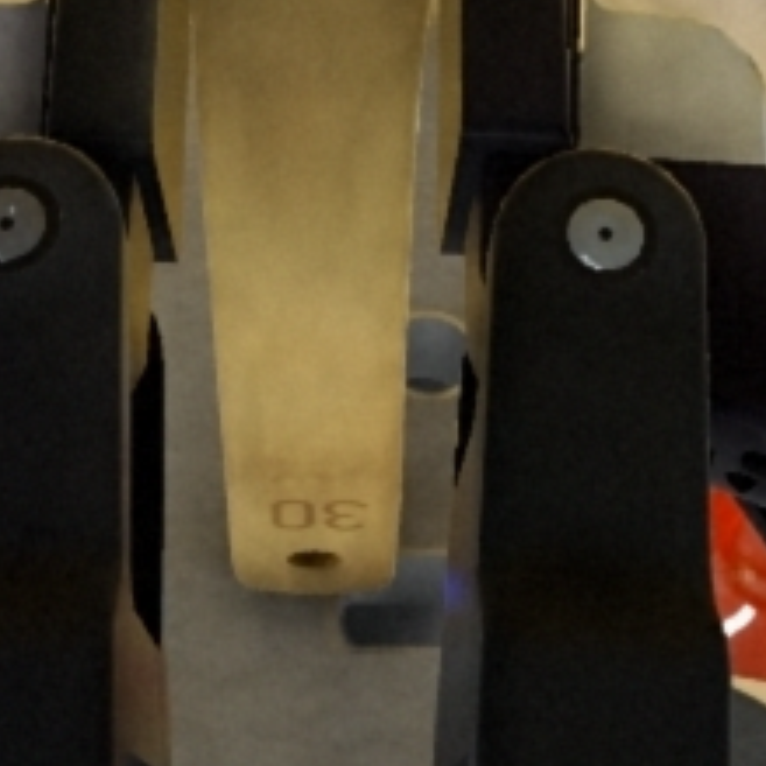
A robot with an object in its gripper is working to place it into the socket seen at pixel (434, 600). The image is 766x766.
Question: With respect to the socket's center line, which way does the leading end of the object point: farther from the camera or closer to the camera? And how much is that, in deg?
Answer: 0.8 degrees closer
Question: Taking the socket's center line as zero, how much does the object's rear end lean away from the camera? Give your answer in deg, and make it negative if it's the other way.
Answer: +0.8
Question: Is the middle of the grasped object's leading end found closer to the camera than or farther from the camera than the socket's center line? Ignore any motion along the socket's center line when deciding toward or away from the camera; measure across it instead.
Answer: Farther
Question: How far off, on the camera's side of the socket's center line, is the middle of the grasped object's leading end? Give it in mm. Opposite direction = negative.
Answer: -3.4
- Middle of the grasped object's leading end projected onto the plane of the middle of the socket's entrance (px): (315, 570)
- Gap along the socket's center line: 0.7 mm
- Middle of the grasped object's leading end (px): (315, 569)
